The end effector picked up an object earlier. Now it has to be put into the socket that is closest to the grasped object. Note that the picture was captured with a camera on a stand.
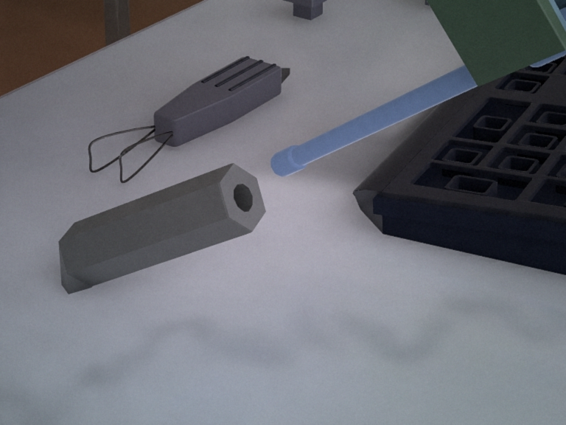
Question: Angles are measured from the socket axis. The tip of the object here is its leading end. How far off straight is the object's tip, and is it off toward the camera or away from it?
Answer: 8°, away from the camera
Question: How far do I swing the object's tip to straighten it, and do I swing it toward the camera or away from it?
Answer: 8°, toward the camera
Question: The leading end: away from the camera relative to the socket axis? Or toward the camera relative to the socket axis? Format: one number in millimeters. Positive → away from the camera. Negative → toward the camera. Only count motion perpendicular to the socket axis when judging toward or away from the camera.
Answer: -3.0
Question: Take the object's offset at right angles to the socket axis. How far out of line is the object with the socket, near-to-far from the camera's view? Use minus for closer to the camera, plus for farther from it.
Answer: -3.0 mm
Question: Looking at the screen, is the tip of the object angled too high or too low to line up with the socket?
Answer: Too low
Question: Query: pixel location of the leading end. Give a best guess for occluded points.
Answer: (279, 165)
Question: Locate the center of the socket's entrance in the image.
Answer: (243, 197)
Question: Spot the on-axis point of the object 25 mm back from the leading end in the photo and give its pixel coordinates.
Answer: (345, 131)
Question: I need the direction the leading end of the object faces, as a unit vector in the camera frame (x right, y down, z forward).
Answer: [-0.66, 0.32, 0.68]
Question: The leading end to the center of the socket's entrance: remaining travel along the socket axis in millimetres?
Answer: 16.7 mm
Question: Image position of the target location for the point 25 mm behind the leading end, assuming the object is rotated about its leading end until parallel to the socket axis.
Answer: (356, 137)
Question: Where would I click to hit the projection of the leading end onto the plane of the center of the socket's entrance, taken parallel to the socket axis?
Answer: (231, 183)
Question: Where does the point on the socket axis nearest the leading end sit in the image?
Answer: (291, 180)
